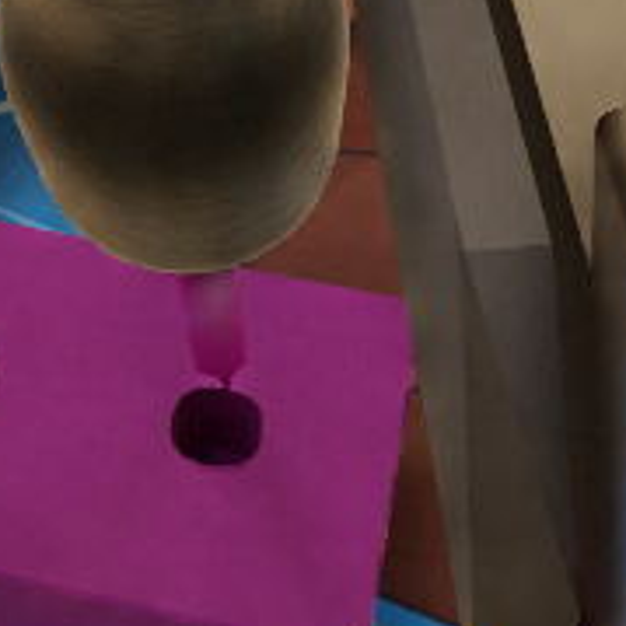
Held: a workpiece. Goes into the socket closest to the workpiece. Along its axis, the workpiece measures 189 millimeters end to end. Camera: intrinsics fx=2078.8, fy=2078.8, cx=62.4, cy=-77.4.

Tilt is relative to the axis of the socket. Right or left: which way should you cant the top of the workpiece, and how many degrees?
Right, 2 degrees
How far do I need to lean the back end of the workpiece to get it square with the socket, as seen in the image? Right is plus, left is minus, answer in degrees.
2°
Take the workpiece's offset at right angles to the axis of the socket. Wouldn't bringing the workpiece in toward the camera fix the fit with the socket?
Yes
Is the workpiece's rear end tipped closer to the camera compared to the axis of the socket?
Yes
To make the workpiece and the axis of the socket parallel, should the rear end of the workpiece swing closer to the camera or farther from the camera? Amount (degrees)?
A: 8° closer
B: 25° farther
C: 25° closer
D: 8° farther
B
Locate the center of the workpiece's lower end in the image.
(222, 375)
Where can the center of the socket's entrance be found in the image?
(216, 426)
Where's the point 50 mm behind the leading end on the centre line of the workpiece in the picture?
(203, 236)
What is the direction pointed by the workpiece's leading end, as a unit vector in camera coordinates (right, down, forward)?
[0.10, 0.40, 0.91]
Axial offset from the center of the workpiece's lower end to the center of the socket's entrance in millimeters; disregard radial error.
5.3 mm
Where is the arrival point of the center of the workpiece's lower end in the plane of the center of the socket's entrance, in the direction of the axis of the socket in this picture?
(220, 409)
